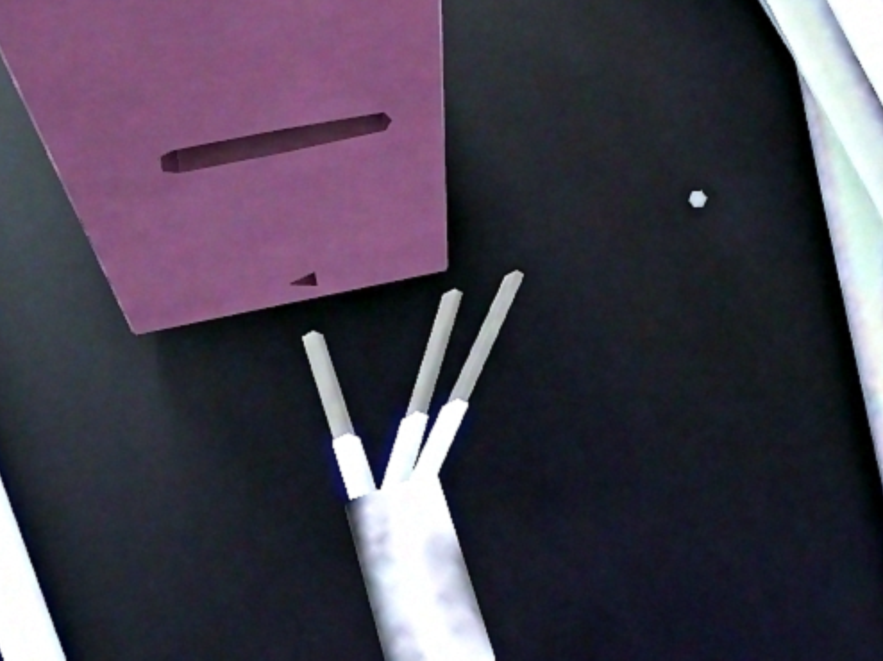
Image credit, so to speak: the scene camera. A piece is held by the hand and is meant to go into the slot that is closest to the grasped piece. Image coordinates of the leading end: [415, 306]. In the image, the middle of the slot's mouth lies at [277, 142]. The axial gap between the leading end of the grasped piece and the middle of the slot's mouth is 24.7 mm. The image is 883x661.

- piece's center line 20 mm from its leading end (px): [475, 471]
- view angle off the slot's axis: 59°
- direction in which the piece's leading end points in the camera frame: [-0.32, -0.69, 0.65]
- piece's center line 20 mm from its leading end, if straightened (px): [459, 497]
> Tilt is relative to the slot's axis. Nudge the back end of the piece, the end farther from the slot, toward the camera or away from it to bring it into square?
Away from it
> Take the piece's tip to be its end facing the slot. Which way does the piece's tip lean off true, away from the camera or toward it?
Away
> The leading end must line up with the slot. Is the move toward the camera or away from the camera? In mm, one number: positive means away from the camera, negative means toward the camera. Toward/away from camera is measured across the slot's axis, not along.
4
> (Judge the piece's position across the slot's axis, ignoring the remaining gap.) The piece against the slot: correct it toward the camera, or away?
away
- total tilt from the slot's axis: 14°
